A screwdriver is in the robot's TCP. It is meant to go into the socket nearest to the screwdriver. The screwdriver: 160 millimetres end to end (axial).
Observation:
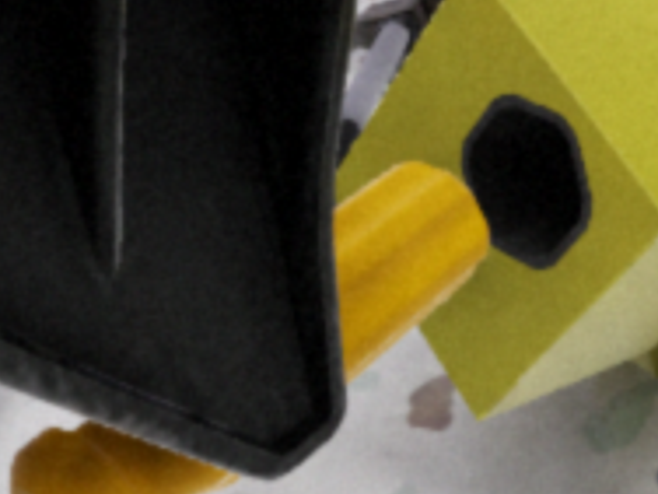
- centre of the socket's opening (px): [523, 182]

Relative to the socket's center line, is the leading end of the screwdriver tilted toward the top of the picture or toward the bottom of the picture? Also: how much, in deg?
18° up
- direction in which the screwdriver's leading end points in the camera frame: [0.61, -0.56, 0.55]
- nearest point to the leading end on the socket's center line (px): [433, 202]
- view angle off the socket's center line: 44°
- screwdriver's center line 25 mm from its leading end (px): [318, 312]
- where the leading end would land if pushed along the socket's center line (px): [530, 194]

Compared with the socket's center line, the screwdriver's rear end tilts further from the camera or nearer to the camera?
nearer

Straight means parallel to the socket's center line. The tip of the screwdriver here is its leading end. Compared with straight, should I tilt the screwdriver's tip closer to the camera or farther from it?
Closer to the camera.

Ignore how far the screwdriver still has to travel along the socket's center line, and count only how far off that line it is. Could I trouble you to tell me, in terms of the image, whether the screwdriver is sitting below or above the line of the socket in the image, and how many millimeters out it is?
Below, 1.9 mm

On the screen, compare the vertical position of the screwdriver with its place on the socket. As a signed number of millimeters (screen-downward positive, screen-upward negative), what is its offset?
+1.9 mm
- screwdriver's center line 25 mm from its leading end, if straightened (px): [289, 254]

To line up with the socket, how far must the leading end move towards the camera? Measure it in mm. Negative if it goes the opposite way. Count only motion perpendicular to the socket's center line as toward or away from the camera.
-0.8
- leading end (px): [440, 215]
